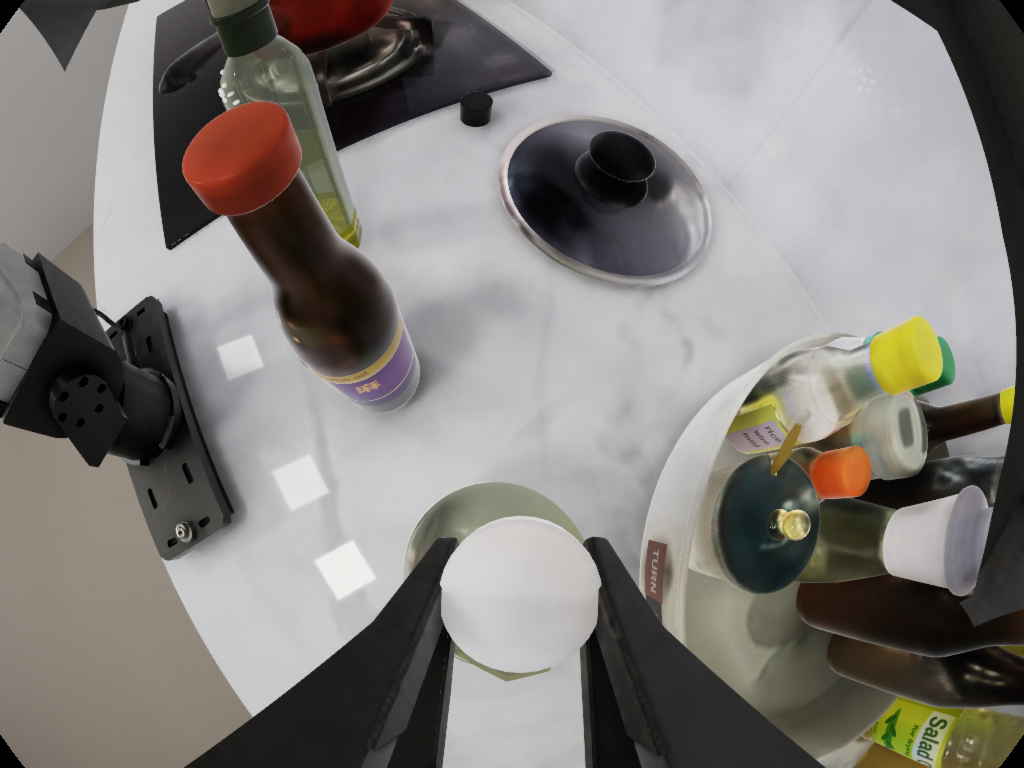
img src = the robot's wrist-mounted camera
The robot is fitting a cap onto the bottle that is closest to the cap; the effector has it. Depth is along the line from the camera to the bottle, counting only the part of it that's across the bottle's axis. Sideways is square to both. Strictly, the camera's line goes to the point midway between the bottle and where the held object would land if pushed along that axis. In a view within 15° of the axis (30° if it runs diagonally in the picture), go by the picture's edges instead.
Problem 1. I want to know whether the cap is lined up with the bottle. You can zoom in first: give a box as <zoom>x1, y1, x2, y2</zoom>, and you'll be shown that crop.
<zoom>270, 350, 650, 730</zoom>
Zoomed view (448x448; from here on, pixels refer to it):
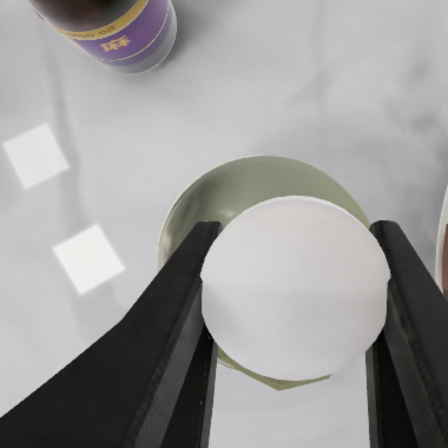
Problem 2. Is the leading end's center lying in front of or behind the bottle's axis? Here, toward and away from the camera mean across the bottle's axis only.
in front
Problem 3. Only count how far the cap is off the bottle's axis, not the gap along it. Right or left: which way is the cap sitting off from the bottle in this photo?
right
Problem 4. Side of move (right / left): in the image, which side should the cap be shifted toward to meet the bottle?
Left
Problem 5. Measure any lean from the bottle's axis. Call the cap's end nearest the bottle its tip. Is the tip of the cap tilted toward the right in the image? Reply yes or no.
yes
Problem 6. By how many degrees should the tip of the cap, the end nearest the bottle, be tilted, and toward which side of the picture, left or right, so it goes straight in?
6° to the left
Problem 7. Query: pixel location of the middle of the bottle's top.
(289,332)
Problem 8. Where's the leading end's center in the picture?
(295,280)
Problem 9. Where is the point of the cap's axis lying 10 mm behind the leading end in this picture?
(295,294)
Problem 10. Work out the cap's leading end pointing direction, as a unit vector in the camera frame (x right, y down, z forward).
[0.01, 0.24, 0.97]
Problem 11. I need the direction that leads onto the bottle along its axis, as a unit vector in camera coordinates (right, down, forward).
[-0.10, 0.25, 0.96]
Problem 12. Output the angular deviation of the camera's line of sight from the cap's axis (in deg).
14
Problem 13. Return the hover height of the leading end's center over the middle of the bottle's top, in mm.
5
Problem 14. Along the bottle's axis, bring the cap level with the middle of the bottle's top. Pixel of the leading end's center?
(292,274)
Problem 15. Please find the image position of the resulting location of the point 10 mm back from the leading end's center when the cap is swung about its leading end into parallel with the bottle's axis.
(302,293)
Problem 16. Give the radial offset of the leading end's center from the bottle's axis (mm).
12
